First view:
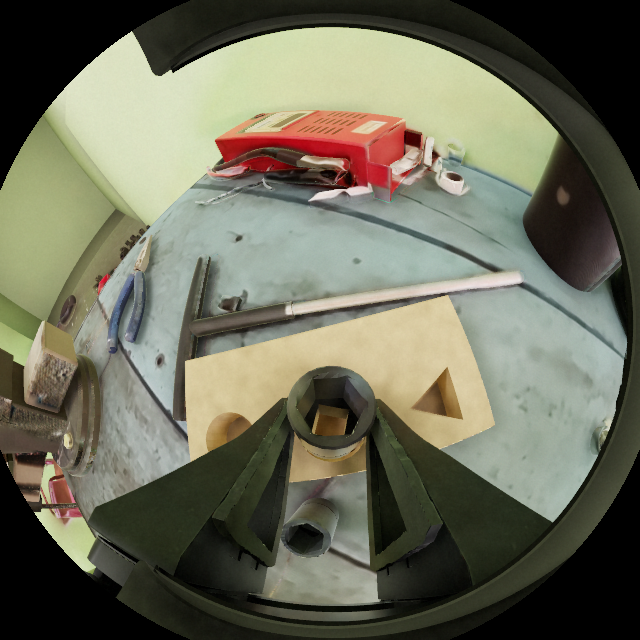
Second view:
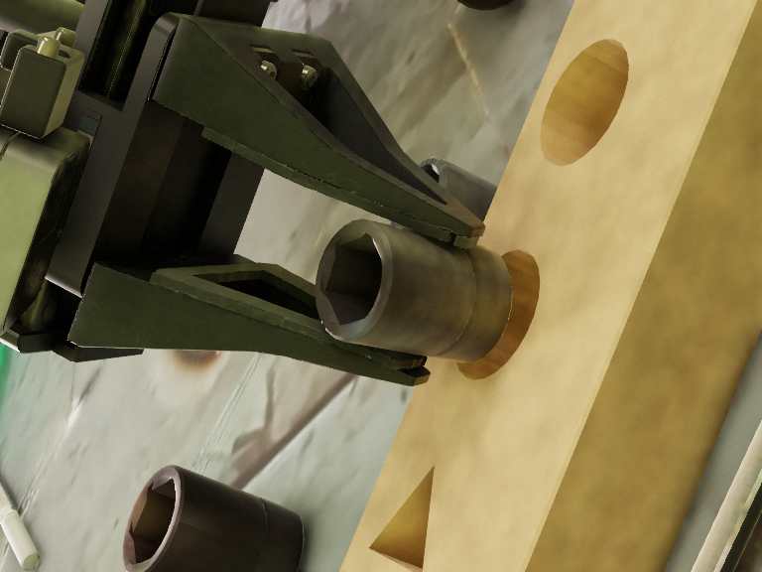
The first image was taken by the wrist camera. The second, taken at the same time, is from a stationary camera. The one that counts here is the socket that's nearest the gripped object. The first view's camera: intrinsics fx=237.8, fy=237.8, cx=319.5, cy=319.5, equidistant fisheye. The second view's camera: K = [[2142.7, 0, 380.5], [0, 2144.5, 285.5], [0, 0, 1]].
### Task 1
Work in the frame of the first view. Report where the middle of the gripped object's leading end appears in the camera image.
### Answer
(329, 429)
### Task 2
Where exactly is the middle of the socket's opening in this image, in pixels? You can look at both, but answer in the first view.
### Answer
(331, 428)
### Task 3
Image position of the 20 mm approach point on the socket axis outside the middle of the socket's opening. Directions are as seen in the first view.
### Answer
(325, 429)
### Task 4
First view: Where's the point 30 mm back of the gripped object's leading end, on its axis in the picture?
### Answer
(331, 411)
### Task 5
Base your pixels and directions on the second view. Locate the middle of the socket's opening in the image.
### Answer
(496, 314)
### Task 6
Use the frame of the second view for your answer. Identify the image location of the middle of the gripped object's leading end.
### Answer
(474, 304)
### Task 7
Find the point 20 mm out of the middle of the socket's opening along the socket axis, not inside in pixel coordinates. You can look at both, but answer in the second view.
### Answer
(429, 283)
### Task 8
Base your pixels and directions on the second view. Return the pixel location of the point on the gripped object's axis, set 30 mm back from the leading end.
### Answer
(378, 285)
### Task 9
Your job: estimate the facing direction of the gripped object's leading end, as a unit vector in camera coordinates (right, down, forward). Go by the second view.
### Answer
[0.77, 0.16, 0.61]
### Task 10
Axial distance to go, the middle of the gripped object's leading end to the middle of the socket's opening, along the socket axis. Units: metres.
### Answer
0.0063 m
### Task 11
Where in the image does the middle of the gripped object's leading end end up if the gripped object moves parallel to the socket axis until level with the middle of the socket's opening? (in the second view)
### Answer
(495, 314)
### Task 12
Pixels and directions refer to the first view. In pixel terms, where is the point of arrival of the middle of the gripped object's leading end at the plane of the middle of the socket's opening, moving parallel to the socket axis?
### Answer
(331, 429)
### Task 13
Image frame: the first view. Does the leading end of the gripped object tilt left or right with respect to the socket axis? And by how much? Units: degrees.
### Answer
left, 9°
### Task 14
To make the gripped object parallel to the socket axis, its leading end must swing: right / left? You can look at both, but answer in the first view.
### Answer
right
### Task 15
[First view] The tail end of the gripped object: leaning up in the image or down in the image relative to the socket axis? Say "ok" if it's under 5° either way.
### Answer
up
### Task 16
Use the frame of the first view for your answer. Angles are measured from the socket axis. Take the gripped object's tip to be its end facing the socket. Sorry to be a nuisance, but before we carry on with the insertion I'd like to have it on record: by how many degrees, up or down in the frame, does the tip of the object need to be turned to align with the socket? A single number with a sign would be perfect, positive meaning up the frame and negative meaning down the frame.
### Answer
+13°
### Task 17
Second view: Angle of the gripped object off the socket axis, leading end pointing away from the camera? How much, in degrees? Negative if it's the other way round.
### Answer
12
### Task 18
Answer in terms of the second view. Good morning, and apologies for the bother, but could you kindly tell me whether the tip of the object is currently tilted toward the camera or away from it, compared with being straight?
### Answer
Away
